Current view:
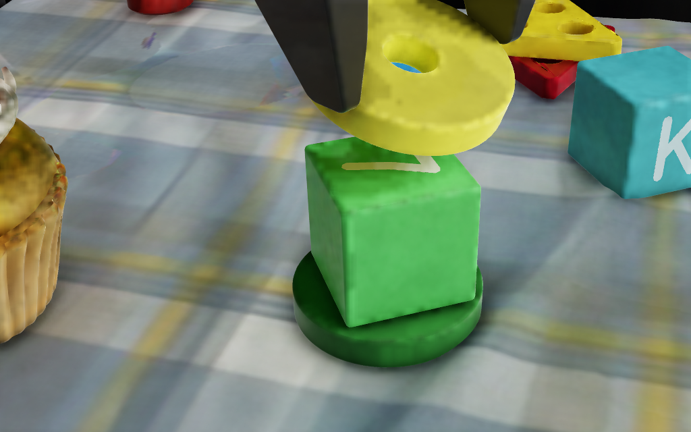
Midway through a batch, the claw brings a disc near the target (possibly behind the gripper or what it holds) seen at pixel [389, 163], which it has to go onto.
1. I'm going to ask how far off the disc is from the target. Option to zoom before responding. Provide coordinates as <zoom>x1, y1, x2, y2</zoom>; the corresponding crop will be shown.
<zoom>250, 0, 640, 390</zoom>
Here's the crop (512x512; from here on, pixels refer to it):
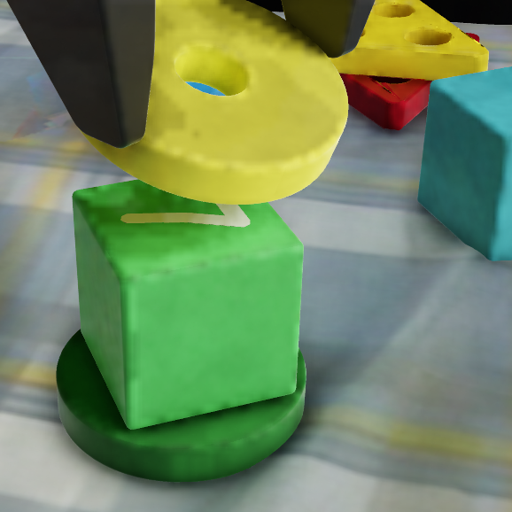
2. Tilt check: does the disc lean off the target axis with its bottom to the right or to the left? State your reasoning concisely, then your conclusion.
Bottom at [199, 108]
10 mm back along its center line: [216, 57]
If it were straight, that would be at [199, 48]
The difference has a component of 17.1 px to the right
At about 6.56 px/mm, that's 17.1 / 6.56 = 2.6 mm
Its rear end leans asin(2.6 / 10) = 15° that way, so its bottom points to the left
Answer: Left
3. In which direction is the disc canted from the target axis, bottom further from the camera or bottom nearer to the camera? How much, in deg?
14° further
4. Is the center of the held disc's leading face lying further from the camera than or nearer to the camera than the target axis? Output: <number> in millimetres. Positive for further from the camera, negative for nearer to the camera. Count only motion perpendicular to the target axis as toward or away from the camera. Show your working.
Bottom at [199, 108], target at [183, 214]
Gap along the axis ≈ 16.3 mm
Pushed straight on, it lands at [199, 198]
Its miss has a component of 16.1 px further from the camera
Scale that way ≈ 3.03 px/mm
Offset = 16.1 / 3.03 = 5.3 mm
Answer: 5.3
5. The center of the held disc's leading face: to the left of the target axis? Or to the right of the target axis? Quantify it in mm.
2.7 mm right
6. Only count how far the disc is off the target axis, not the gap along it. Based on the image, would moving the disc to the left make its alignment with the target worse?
No
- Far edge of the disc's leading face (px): [206, 28]
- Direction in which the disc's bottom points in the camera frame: [-0.22, 0.66, 0.72]
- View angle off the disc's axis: 53°
